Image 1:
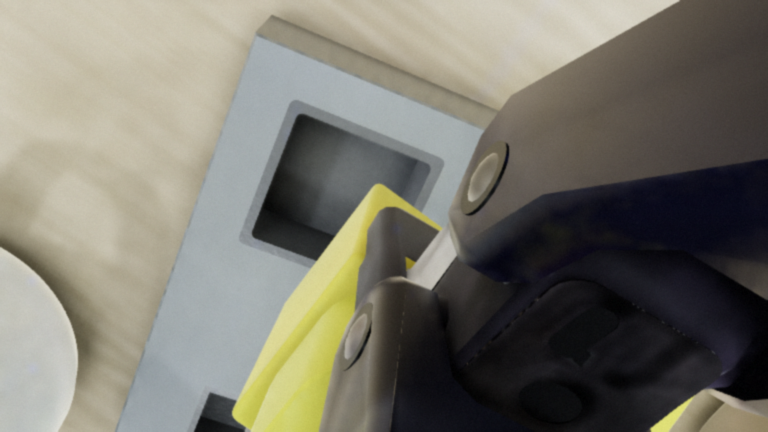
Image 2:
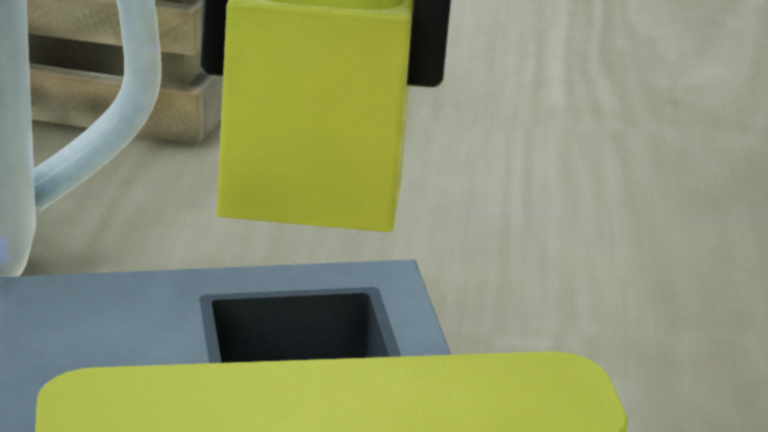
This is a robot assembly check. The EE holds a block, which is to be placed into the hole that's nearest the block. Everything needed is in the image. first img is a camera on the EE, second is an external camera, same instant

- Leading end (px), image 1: [396, 293]
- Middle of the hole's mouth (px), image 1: [340, 201]
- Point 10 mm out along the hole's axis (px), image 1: [338, 218]
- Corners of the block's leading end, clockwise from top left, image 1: [377, 180], [514, 280], [412, 398], [281, 307]
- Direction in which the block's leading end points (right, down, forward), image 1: [0.06, -0.28, 0.96]
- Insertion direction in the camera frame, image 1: [-0.03, -0.38, 0.93]
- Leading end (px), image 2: [312, 197]
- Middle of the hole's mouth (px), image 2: [300, 336]
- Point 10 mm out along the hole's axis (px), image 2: [301, 291]
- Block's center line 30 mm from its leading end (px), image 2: [323, 36]
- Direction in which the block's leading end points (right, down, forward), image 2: [-0.08, 0.95, 0.32]
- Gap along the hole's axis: 36.1 mm
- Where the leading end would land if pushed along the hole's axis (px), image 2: [308, 368]
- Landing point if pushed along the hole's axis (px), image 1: [389, 220]

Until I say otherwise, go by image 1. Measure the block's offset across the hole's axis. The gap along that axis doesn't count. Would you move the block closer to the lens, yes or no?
Yes

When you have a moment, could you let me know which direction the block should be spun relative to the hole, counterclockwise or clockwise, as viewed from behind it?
Counterclockwise

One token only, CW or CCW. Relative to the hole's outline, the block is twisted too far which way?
CW

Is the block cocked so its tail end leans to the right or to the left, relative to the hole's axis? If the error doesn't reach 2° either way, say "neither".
Left

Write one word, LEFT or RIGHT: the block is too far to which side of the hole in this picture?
RIGHT

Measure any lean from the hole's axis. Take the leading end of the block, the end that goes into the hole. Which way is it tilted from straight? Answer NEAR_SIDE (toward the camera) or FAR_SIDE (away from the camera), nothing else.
FAR_SIDE

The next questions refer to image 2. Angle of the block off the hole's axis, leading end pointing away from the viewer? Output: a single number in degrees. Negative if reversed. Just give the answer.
-7.7
